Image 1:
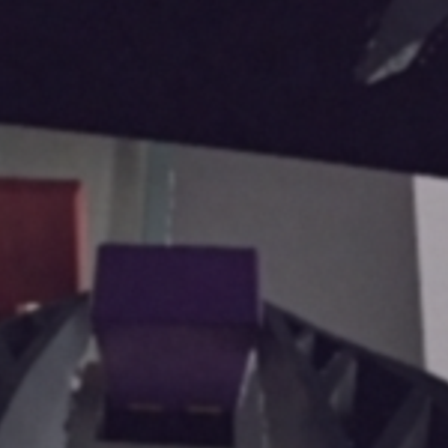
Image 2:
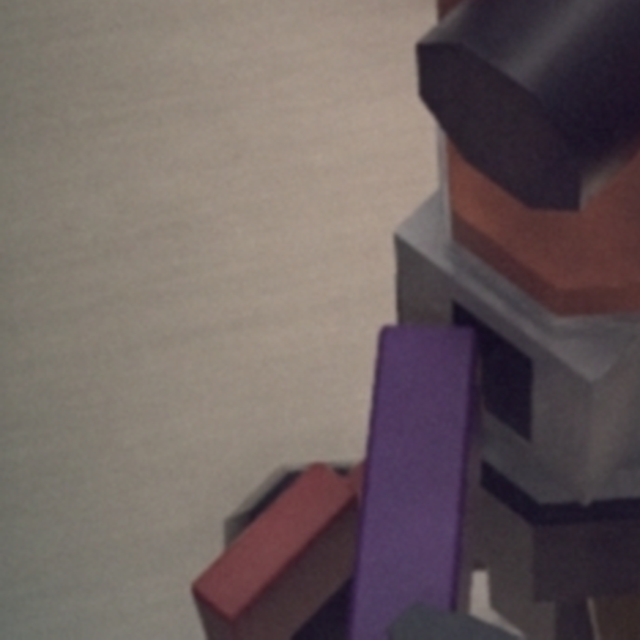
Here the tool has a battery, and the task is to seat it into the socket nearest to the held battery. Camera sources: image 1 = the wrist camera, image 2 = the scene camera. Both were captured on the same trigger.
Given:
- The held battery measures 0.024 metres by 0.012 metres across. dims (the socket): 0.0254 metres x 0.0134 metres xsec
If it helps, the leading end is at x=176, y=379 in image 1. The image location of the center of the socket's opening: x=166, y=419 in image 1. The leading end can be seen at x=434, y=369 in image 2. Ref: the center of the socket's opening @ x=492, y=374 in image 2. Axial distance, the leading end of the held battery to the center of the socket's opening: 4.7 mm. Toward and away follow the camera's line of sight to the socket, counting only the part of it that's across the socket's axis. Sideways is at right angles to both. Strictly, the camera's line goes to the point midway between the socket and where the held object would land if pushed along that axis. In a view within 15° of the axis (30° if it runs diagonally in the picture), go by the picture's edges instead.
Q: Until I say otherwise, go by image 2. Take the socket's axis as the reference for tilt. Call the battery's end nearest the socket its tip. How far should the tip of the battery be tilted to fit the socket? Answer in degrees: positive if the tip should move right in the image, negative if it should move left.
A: +34°
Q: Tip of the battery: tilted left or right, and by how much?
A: Left by 34°
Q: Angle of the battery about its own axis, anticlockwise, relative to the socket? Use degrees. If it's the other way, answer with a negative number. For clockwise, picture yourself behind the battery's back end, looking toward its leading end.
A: 2
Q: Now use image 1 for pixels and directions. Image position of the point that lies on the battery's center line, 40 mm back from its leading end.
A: x=176, y=304
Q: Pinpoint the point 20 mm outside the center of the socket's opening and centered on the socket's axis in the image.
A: x=167, y=326
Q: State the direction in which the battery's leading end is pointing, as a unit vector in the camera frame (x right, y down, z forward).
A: [0.02, 0.59, 0.80]
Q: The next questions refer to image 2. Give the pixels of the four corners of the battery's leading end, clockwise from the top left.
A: x=379, y=319, x=478, y=323, x=485, y=415, x=393, y=412
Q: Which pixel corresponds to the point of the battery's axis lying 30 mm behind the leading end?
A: x=413, y=591
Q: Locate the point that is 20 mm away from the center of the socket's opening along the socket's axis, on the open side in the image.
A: x=384, y=485
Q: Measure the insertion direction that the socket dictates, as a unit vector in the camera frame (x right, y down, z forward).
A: [0.62, -0.65, 0.44]
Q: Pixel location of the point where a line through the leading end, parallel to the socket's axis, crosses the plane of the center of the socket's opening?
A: x=459, y=344
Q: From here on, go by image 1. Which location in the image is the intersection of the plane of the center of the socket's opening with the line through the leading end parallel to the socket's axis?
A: x=176, y=399
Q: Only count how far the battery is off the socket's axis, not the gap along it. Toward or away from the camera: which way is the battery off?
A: Away from the camera
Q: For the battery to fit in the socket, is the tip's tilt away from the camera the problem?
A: Yes
